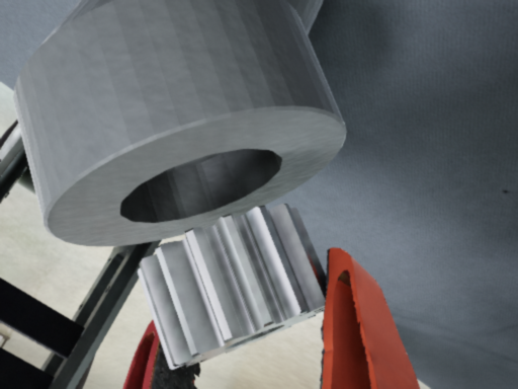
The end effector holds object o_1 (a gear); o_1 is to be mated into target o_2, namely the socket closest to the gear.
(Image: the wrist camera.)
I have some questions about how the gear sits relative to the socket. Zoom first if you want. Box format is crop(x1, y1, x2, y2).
crop(90, 119, 360, 389)
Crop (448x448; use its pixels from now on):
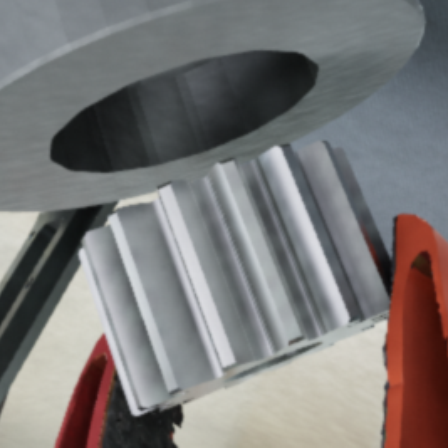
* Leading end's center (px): (213, 202)
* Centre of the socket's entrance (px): (187, 116)
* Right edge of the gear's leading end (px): (343, 152)
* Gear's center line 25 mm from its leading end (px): (273, 360)
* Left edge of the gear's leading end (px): (79, 253)
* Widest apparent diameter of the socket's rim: 279 px
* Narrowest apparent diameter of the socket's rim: 89 px
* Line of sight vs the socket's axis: 72°
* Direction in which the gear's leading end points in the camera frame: [-0.36, -0.89, 0.27]
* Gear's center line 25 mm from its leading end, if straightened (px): (267, 362)
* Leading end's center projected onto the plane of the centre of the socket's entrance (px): (184, 117)
